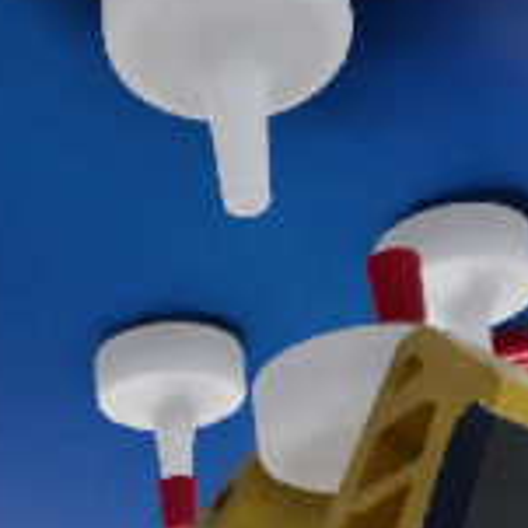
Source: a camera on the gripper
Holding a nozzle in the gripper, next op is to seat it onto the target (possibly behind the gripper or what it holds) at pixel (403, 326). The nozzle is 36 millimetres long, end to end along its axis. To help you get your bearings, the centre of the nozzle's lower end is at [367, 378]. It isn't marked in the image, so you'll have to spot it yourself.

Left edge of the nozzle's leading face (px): [253, 396]
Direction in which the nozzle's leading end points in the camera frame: [-0.12, -0.89, 0.44]
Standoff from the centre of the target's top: 7.1 mm
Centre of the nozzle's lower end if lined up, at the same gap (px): [411, 371]
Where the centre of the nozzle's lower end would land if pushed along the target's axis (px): [361, 332]
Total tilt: 0 deg
